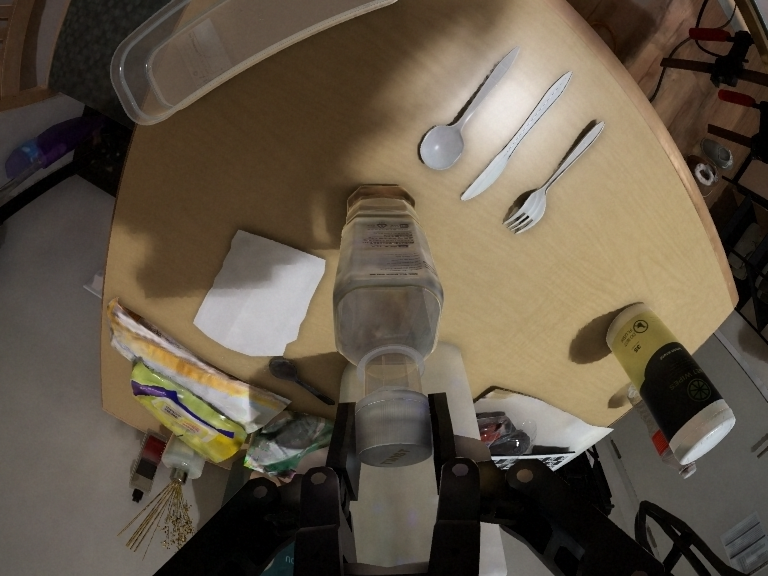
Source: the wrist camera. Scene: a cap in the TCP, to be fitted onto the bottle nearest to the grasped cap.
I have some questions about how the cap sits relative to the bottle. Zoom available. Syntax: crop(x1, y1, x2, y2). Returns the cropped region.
crop(340, 340, 490, 490)
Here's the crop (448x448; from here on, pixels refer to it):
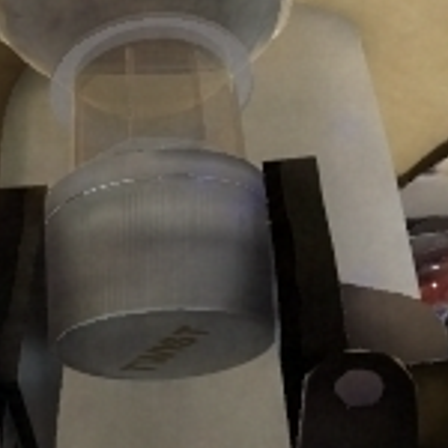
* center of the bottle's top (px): [158, 192]
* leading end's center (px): [157, 204]
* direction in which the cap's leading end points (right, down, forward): [-0.04, -0.69, 0.73]
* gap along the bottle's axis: 0.0047 m
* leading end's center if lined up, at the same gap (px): [159, 218]
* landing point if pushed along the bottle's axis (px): [155, 178]

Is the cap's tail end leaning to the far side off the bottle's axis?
yes

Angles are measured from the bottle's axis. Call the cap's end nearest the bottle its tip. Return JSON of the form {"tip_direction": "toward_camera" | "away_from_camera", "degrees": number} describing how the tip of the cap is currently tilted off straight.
{"tip_direction": "toward_camera", "degrees": 10}

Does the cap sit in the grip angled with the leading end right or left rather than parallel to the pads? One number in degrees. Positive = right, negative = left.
-1

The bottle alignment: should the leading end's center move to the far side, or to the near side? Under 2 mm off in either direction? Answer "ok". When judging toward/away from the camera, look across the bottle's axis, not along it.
far side

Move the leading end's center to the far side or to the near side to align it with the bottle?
far side

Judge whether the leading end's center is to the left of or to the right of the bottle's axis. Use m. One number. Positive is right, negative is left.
-0.0002
